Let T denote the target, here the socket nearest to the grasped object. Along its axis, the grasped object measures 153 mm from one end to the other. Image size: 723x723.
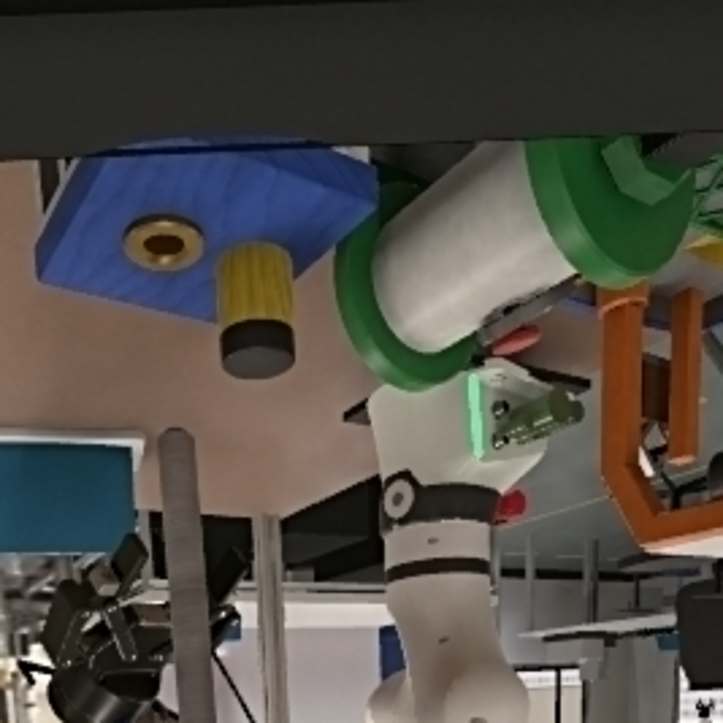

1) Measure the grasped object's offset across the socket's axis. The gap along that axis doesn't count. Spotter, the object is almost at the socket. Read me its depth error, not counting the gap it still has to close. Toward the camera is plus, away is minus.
+4.1 mm

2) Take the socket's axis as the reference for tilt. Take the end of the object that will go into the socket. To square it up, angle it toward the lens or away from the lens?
Toward the lens
